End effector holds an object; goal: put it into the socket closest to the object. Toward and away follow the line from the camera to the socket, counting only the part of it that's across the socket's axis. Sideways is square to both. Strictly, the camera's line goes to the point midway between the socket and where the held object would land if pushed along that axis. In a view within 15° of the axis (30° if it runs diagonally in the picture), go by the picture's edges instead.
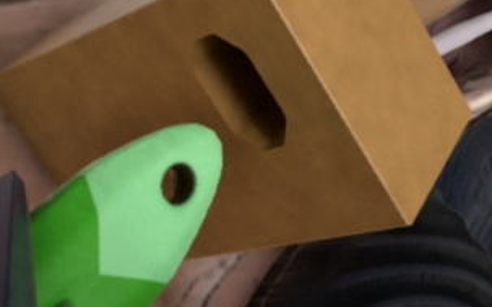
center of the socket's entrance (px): [238, 94]
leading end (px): [211, 136]
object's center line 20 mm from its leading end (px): [149, 200]
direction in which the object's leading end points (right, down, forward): [0.52, -0.55, 0.65]
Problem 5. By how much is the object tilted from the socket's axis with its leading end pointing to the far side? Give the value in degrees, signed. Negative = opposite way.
-7
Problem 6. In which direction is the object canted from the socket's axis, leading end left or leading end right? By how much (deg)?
1° right
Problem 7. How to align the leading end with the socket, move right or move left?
left
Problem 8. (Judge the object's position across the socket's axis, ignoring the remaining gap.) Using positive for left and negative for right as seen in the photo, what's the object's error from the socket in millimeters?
-2 mm
